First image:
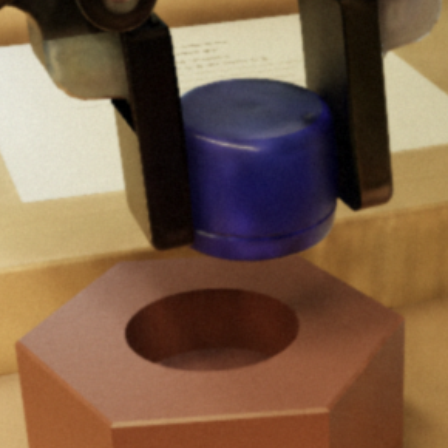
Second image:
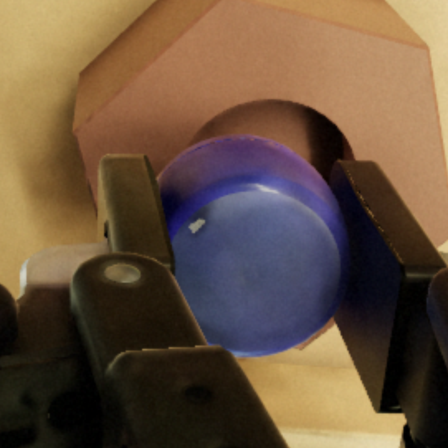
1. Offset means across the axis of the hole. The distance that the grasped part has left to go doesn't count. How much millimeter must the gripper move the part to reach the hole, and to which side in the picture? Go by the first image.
7.9 mm to the left
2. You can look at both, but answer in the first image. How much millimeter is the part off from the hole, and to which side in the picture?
7.9 mm to the right
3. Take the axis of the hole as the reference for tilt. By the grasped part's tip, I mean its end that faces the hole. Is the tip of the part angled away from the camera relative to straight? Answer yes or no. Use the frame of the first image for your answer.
yes
